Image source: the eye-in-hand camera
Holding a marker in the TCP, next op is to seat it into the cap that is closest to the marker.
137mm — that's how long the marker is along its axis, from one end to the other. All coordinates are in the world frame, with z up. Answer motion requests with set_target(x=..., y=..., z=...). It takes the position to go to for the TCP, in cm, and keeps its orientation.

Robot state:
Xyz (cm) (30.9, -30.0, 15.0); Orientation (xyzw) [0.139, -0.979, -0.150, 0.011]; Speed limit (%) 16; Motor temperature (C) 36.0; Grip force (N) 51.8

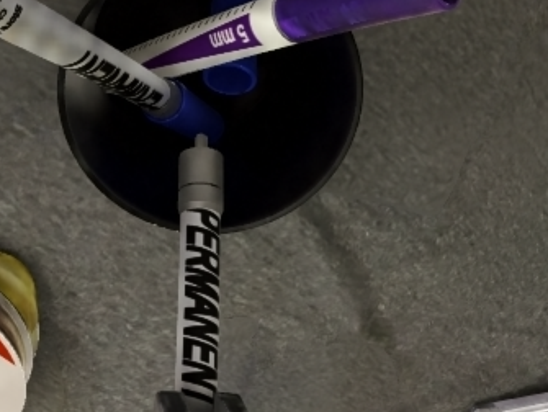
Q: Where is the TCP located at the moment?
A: (30.9, -30.0, 15.0)
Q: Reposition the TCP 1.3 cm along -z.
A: set_target(x=30.9, y=-30.0, z=13.7)
